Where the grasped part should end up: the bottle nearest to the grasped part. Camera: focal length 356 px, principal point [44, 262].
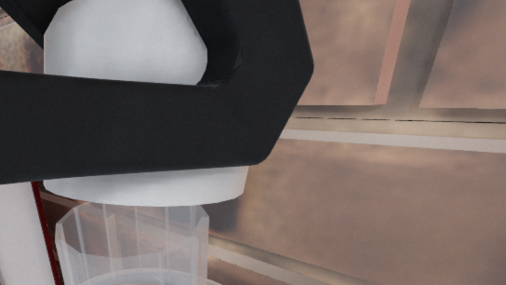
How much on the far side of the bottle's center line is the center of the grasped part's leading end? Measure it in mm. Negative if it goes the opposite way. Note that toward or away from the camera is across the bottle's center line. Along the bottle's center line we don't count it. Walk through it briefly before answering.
Bottom at [137, 184], bottle at [126, 220]
Gap along the axis ≈ 8.1 mm
Pushed straight on, it lands at [140, 220]
Its miss has a component of 1.4 px to the near side
Scale that way ≈ 2.15 px/mm
Offset = 1.4 / 2.15 = 0.7 mm
So: -0.7
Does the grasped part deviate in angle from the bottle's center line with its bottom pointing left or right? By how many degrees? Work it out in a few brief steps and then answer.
Bottom at [137, 184]
20 mm back along its center line: [147, 71]
If it were straight, that would be at [129, 74]
The difference has a component of 19.4 px right
At about 6.0 px/mm, that's 19.4 / 6.0 = 3.2 mm
Its tail end leans asin(3.2 / 20) = 9° that way, so its bottom points left
So: 9 degrees left
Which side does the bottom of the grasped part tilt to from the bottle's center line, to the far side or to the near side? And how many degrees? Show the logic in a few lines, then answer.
If it were straight, the grasped part would be seen about 68° from end-on
It's seen about 79° from end-on
Its tail end leans 79 - 68 = 11° to the far side, so its bottom points to the near side
So: 11 degrees to the near side
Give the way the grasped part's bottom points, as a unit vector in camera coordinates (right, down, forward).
[0.01, 0.92, 0.40]
